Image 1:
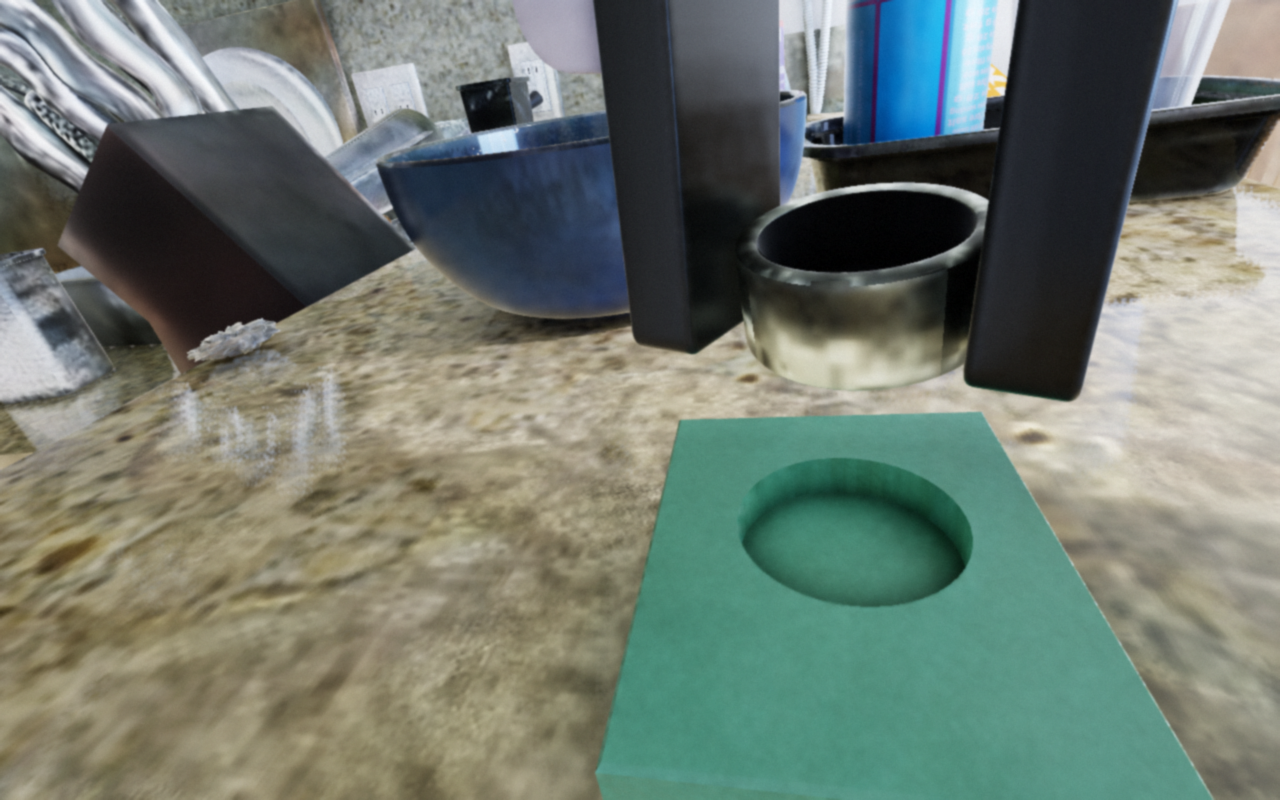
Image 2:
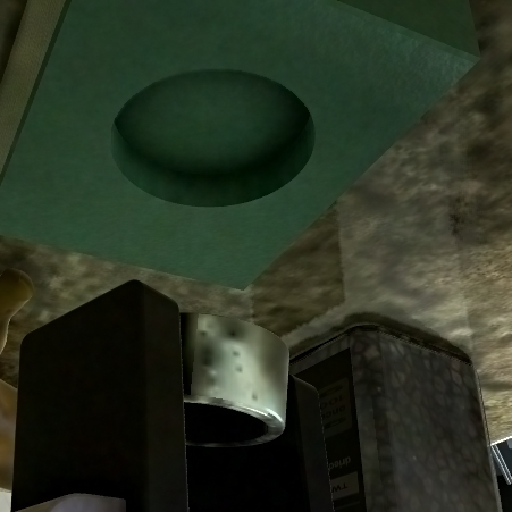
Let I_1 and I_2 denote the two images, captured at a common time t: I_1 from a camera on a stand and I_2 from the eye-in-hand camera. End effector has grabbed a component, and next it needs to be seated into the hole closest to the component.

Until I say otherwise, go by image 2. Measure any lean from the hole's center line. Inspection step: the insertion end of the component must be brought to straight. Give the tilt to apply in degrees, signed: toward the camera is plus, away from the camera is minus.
-5°
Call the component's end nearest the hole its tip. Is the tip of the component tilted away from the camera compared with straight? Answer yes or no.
no
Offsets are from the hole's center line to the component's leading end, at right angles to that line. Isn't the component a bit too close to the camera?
No
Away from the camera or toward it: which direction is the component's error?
Away from the camera.
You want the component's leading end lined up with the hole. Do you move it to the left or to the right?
Right
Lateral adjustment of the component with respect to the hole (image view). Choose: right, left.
Right
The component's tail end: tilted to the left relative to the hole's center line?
Yes
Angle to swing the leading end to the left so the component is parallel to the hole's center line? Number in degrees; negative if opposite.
6
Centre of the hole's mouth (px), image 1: (848, 520)
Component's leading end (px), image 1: (861, 325)
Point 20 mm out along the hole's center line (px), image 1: (852, 391)
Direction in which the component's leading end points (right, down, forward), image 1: [0.21, 0.80, 0.56]
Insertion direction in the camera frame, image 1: [0.14, 0.87, 0.47]
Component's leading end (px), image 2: (200, 346)
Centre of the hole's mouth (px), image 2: (212, 146)
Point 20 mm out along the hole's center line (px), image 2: (214, 262)
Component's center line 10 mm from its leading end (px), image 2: (193, 417)
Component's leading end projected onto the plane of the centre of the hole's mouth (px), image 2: (198, 166)
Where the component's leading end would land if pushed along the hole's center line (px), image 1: (853, 546)
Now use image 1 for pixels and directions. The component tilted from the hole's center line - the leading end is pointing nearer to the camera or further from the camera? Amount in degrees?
Further, 8°
